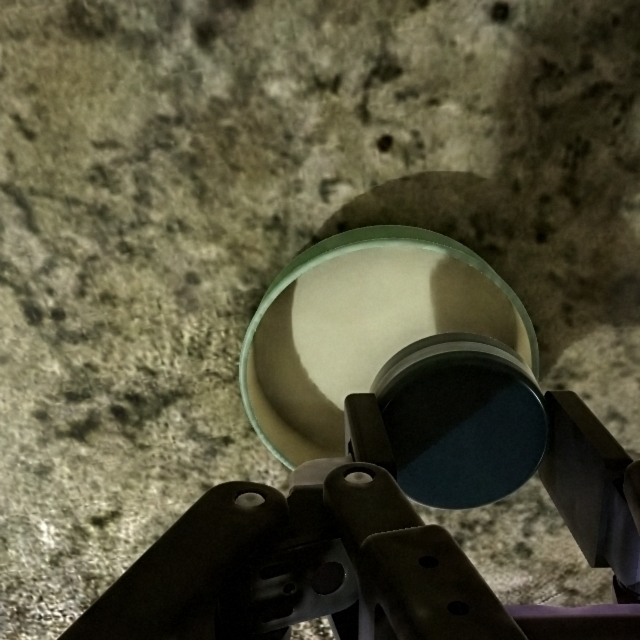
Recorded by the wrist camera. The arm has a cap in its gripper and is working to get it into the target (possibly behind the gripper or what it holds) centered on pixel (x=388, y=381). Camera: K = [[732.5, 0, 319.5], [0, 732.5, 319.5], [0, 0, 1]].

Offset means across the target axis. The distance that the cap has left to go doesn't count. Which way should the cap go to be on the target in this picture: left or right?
left

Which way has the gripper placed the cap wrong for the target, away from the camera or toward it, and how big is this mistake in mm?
Away from the camera, 5.3 mm.

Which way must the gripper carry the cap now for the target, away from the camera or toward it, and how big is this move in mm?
Toward the camera, 5.3 mm.
